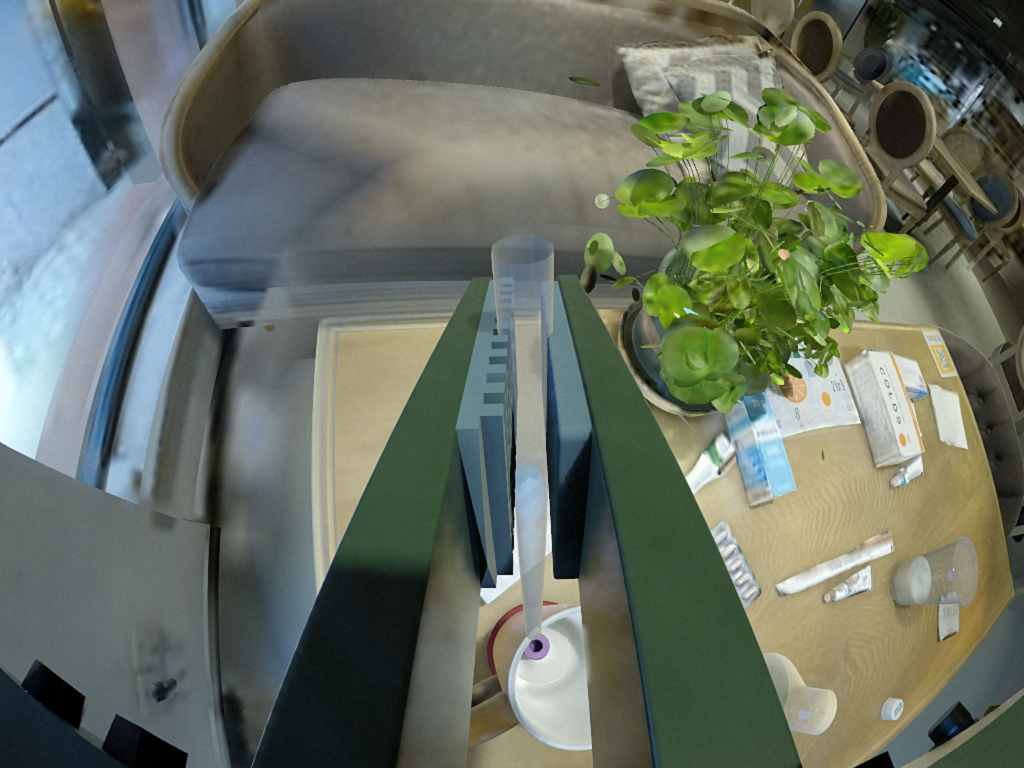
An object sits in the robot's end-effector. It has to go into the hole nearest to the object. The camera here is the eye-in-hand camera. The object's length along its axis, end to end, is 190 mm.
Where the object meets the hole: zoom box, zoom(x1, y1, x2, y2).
zoom(480, 570, 580, 670)
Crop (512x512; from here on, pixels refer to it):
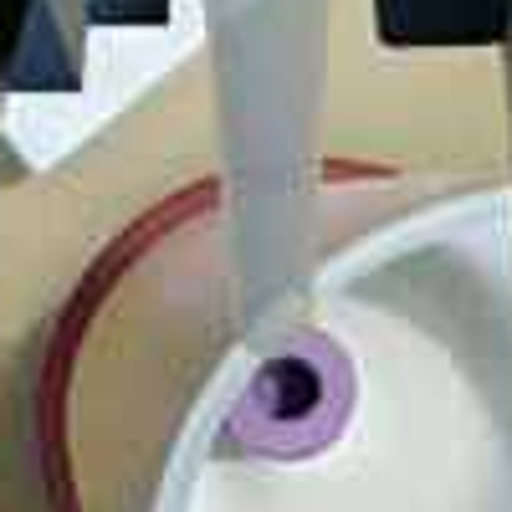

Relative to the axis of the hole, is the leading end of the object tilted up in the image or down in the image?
down

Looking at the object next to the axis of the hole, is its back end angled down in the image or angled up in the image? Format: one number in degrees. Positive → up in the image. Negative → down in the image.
7

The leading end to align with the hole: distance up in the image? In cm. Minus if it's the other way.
-0.02

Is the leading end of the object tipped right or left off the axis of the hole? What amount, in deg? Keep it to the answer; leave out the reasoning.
1° left

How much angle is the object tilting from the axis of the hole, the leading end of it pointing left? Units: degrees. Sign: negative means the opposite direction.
1
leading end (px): [273, 322]
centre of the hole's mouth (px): [285, 387]
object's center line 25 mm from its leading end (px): [272, 262]
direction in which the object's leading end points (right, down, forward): [0.05, 0.69, 0.72]

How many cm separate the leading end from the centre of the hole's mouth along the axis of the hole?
Can't tell exactly when looking along the axis: about 10.30 to 13.70 cm. A side view would help.
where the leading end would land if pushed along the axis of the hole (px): [287, 386]
